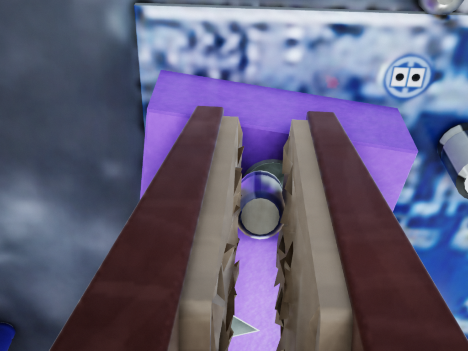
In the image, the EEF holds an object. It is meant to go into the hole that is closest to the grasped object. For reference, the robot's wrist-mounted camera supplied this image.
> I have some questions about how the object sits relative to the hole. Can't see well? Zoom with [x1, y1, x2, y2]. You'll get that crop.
[170, 130, 320, 280]
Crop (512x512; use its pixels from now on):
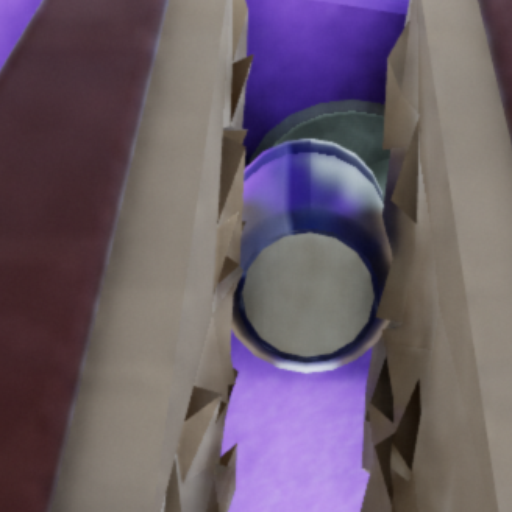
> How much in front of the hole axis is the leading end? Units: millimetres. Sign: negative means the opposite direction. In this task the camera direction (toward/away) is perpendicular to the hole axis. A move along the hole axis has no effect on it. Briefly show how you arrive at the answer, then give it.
Leading end at (307, 209), hole at (348, 186)
Gap along the axis ≈ 1.3 mm
Pushed straight in, it lands at (307, 191)
Its miss has a component of 3.6 px away from the viewer
Scale that way ≈ 19.55 px/mm
Offset = 3.6 / 19.55 = 0.2 mm
Final answer: -0.2
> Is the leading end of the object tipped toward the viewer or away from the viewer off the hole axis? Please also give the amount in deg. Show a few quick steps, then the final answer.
If it were straight, the object would be seen about 36° from end-on
It's seen about 16° from end-on
Its back end leans 36 - 16 = 20° toward the viewer, so its leading end points away from the viewer
Final answer: away, 20°
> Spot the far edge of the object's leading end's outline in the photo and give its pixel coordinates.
(310, 281)
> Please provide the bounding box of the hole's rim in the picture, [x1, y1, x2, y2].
[259, 111, 437, 256]
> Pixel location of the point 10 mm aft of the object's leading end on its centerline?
(308, 287)
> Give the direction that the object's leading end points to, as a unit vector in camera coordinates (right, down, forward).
[0.05, -0.25, 0.97]
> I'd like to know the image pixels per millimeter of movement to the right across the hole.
24.1
